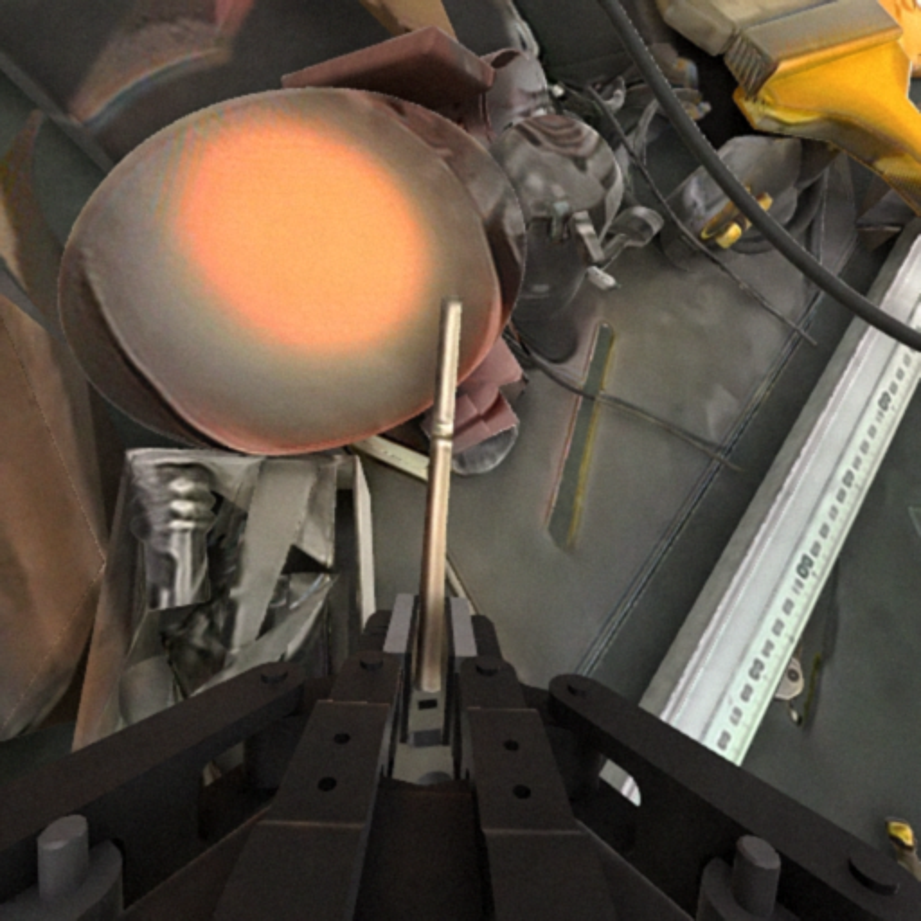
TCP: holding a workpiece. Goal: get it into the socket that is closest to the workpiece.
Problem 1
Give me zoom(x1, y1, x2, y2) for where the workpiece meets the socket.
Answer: zoom(320, 570, 530, 780)
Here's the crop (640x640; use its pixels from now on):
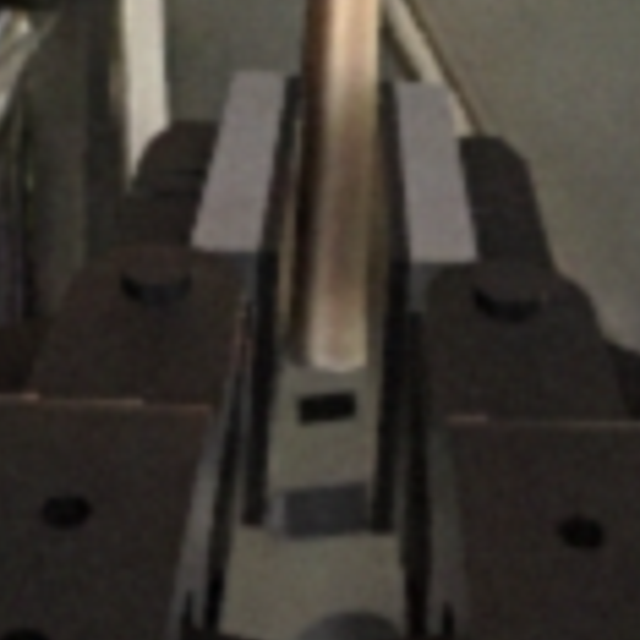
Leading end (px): [324, 359]
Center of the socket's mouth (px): [336, 509]
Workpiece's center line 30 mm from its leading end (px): [343, 51]
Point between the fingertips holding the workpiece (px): [333, 206]
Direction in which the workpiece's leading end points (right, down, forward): [-0.06, 1.00, 0.01]
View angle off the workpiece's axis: 65 degrees
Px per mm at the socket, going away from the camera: 5.6
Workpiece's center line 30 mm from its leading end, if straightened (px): [304, 51]
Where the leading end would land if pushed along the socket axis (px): [335, 520]

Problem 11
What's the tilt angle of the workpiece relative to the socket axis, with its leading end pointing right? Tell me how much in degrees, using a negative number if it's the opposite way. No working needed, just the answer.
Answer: -7

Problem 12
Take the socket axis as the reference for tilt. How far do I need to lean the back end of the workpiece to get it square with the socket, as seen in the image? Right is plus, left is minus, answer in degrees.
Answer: -7°

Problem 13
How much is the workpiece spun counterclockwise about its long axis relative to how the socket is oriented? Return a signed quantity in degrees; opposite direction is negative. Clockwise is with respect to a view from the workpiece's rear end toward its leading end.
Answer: -1
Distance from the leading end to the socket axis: 2 mm
